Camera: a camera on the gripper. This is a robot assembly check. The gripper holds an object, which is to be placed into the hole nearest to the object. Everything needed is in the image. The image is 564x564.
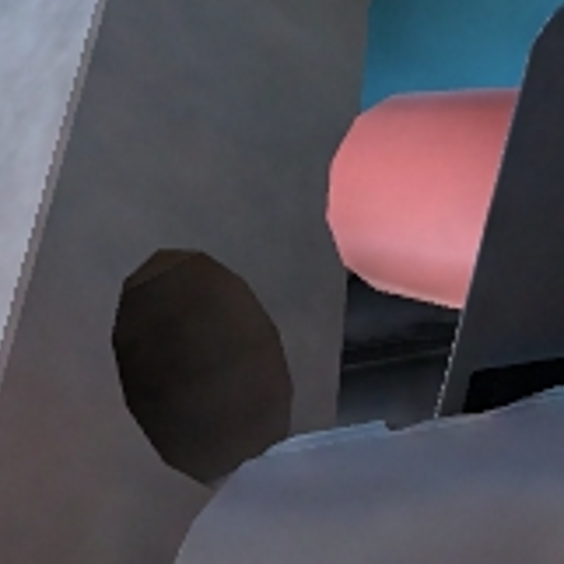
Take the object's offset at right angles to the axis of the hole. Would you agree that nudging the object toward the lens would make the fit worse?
No
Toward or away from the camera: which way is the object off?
Away from the camera
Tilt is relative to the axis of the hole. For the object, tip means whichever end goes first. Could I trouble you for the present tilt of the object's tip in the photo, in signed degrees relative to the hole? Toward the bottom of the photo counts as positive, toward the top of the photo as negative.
-21°
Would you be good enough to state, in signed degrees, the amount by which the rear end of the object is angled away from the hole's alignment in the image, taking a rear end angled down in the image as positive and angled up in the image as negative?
+21°
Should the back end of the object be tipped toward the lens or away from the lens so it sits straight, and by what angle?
Away from the lens, 21°
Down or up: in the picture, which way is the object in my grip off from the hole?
up
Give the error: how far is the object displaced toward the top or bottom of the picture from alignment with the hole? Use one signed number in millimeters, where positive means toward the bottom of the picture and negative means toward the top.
-4.5 mm
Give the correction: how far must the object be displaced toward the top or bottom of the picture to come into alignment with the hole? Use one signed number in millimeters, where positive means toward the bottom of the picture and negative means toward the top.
+4.5 mm
